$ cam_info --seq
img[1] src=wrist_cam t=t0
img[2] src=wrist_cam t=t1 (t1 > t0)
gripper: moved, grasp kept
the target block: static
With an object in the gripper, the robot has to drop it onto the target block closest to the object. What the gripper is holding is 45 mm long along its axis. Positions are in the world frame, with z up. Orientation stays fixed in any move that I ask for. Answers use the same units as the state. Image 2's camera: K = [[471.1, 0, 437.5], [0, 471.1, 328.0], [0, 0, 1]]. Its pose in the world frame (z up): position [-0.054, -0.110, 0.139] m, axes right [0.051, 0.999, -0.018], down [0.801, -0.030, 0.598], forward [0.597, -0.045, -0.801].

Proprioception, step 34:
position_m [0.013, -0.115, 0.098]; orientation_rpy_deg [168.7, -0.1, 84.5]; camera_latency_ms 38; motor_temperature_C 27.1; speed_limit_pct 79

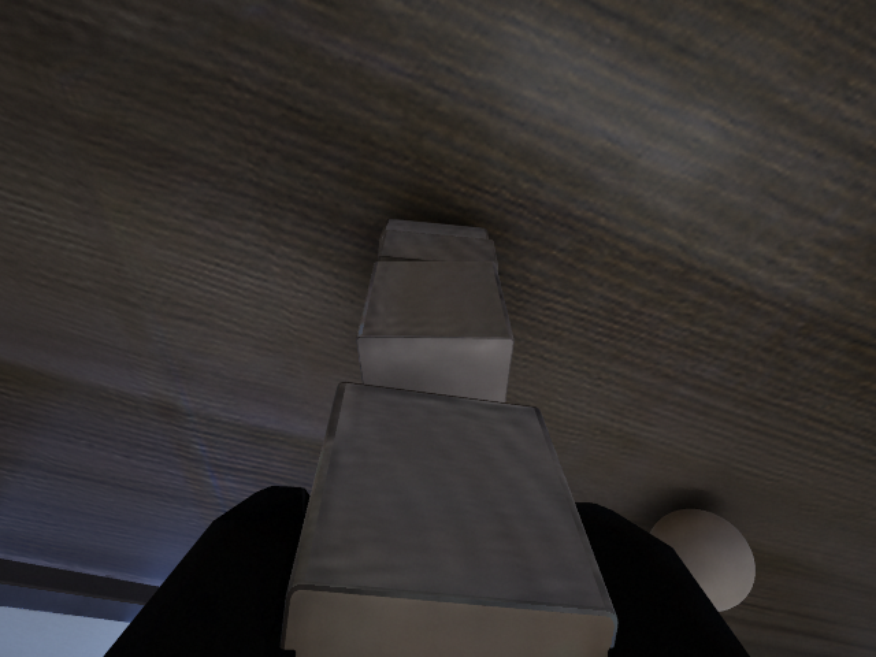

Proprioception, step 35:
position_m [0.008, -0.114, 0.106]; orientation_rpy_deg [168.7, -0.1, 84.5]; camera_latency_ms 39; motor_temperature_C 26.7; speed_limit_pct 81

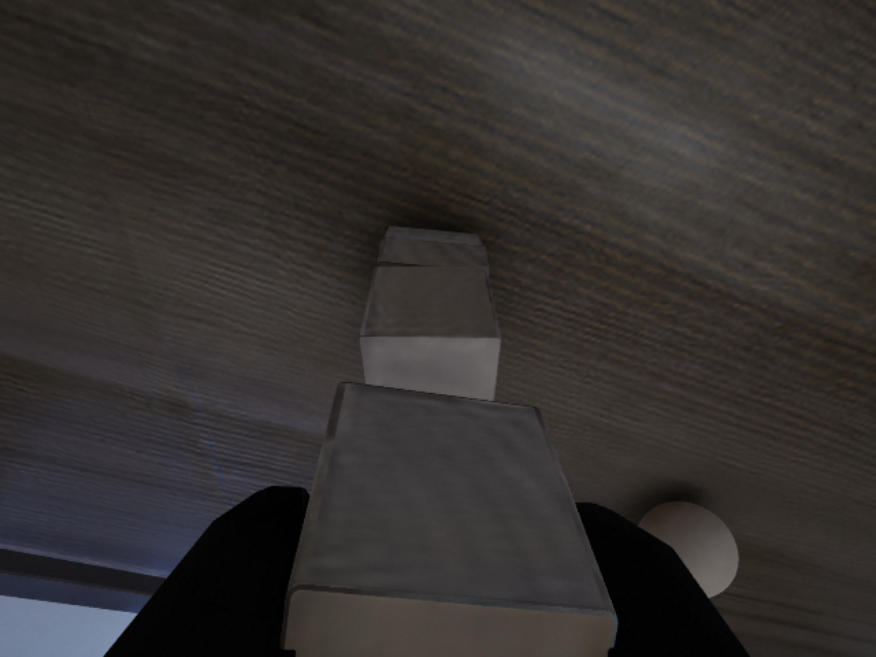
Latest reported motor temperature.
26.7 C
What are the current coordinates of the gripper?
[0.008, -0.114, 0.106]
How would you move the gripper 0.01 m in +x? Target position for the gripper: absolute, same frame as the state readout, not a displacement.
[0.018, -0.114, 0.106]
